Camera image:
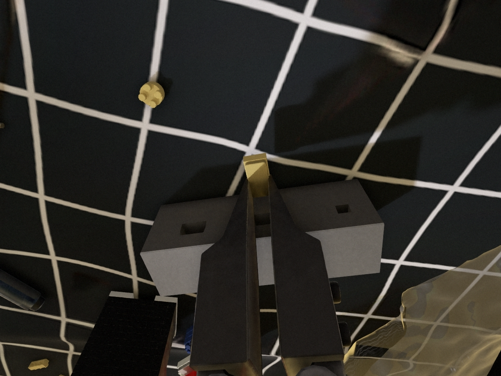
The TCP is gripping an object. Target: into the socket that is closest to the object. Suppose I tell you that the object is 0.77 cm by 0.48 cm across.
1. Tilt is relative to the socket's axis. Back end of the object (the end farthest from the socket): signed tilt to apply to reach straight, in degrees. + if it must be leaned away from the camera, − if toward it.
9°
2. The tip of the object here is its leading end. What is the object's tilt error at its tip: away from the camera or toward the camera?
The tip is off by 9° away from the camera.
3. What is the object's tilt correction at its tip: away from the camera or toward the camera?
The tip needs 9° toward the camera.
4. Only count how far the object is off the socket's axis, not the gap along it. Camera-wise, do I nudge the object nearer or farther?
nearer
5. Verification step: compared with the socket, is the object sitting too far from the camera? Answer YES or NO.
YES
